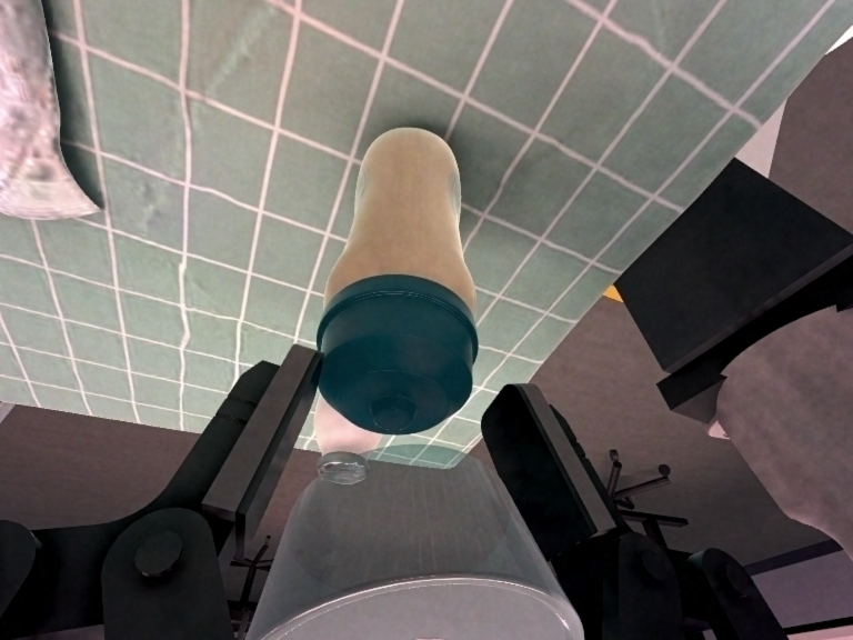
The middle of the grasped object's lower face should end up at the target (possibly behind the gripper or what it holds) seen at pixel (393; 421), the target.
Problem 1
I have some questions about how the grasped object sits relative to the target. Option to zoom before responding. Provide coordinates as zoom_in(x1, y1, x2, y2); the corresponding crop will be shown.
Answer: zoom_in(280, 330, 590, 640)
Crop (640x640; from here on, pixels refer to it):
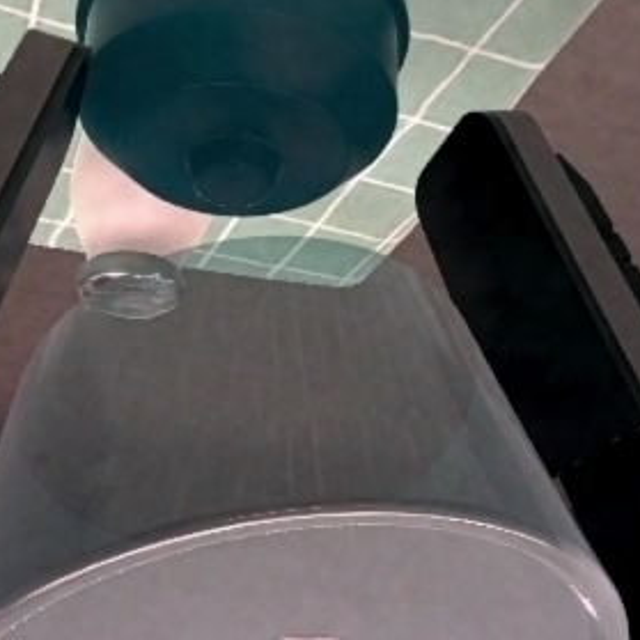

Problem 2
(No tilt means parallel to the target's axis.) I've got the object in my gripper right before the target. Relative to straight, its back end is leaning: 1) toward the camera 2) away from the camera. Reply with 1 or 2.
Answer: 1

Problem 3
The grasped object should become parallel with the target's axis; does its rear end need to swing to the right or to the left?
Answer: Left

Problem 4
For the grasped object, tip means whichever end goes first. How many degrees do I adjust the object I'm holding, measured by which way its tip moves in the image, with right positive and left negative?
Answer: 5.9°

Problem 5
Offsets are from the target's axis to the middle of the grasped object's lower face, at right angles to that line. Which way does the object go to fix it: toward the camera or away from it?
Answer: Toward the camera, 2.3 mm.

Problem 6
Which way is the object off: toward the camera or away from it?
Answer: Away from the camera, 2.3 mm.
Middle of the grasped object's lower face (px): (254, 411)
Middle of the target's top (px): (234, 187)
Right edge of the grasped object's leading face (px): (475, 394)
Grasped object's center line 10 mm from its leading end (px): (262, 509)
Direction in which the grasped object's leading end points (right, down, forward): [-0.13, -0.43, 0.89]
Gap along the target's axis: 24.7 mm
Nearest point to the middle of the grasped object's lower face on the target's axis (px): (221, 402)
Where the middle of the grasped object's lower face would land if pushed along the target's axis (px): (261, 198)
